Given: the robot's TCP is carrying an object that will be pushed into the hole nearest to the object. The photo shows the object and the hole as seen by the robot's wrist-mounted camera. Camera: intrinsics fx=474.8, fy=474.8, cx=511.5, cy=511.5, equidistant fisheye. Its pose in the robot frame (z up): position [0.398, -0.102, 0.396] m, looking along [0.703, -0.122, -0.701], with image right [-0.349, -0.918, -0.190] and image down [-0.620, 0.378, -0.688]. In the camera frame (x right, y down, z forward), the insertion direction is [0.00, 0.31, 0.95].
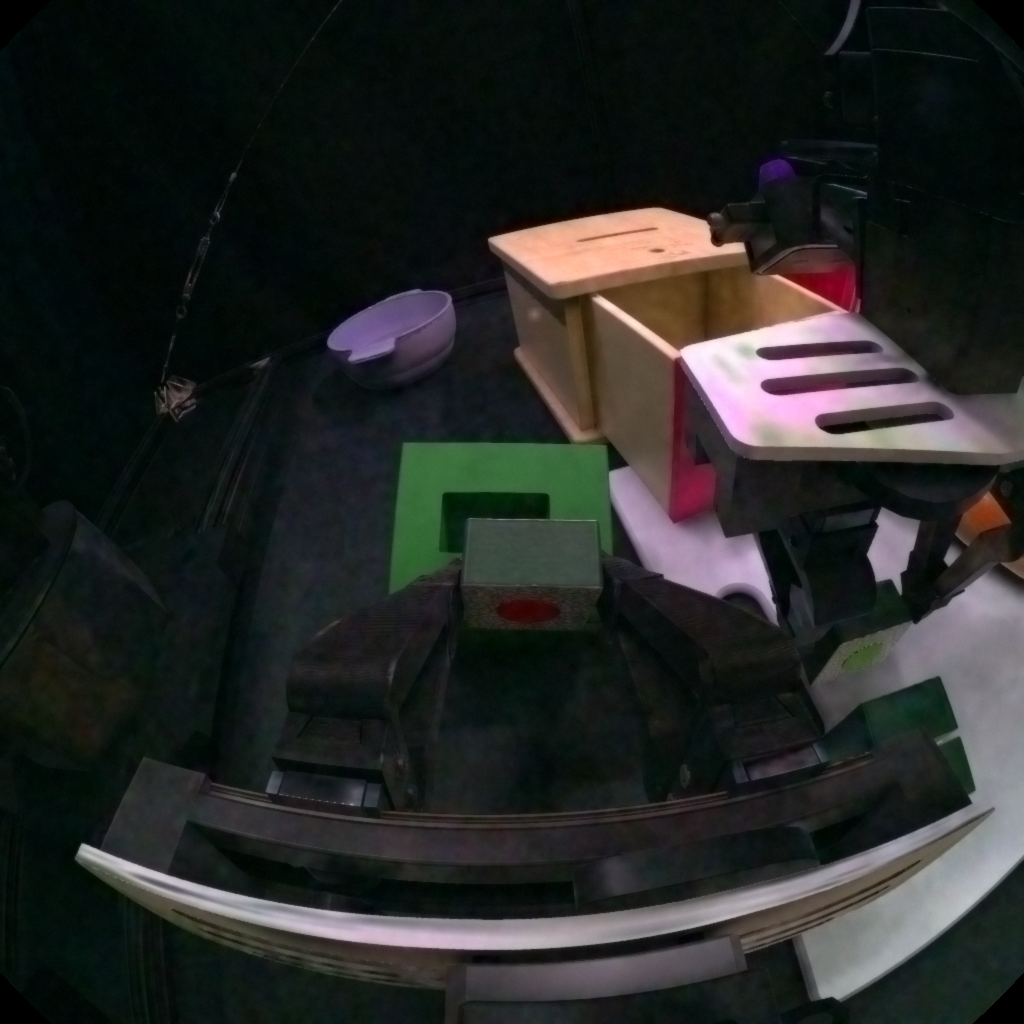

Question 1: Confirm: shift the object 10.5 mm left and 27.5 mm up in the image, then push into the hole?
Not yet. Swing the object's rear end 12° down in the image, pivoting on its leading end. Then make that move, and guide it straight in.

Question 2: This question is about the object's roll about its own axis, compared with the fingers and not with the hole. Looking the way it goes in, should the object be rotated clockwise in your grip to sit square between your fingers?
No

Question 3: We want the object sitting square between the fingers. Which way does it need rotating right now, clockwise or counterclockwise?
It needs rotating counterclockwise, by 2°.

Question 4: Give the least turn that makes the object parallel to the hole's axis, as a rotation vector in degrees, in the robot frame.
[-5, -11, -2]

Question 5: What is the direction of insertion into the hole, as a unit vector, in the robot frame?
[0.47, 0.00, -0.88]

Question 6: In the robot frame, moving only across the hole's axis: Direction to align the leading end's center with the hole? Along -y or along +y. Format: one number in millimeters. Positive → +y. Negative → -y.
-1.2

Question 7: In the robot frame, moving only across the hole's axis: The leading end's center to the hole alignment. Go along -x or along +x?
+x

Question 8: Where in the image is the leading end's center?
(525, 599)

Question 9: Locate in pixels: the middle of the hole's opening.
(495, 522)

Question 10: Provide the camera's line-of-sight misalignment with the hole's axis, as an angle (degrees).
17°

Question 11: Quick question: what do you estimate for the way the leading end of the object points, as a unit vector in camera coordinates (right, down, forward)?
[-0.01, 0.51, 0.86]

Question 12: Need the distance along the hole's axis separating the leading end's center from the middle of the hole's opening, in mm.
3.0 mm

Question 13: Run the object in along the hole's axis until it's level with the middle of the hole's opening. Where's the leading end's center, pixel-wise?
(525, 600)

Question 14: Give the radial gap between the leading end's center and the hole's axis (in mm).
29.4 mm
